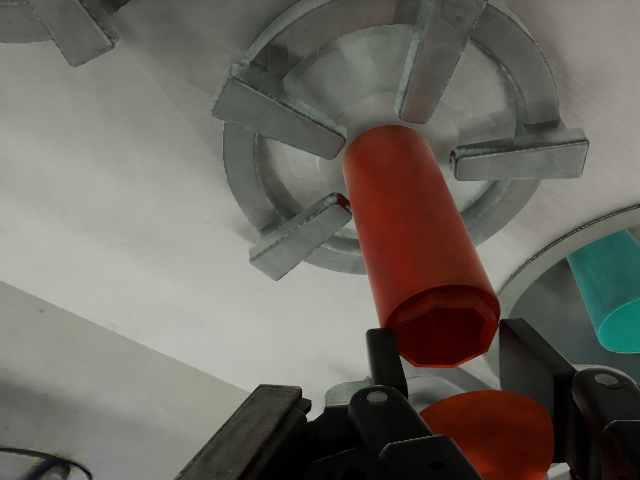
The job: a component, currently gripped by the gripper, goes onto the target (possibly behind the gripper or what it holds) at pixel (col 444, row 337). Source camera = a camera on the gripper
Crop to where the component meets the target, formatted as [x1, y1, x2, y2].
[270, 140, 610, 480]
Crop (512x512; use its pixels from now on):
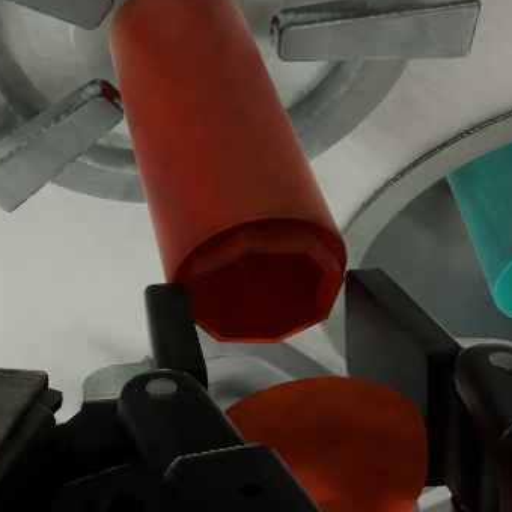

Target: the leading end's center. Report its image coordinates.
[308, 449]

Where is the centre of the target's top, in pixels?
[263, 297]

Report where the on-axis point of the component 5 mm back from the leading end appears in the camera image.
[315, 478]

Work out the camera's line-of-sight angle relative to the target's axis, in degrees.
52.7

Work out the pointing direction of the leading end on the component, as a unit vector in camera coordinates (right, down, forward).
[-0.01, -0.57, 0.82]

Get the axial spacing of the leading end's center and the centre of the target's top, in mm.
32.1

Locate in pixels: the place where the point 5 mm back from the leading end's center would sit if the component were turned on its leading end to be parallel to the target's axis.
[315, 480]

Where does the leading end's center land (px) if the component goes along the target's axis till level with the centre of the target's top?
[266, 286]

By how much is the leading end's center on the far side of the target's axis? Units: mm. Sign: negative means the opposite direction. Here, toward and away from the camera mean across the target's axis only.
-2.9

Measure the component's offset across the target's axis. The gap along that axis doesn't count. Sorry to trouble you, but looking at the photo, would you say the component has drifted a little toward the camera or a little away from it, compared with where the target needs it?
toward

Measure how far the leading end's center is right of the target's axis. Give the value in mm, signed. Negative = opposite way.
1.1

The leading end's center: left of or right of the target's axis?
Right

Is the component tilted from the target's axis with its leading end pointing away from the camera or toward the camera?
Away

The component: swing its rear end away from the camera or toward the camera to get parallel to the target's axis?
Away

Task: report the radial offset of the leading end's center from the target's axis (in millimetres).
3.1

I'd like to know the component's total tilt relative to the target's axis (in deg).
6.6
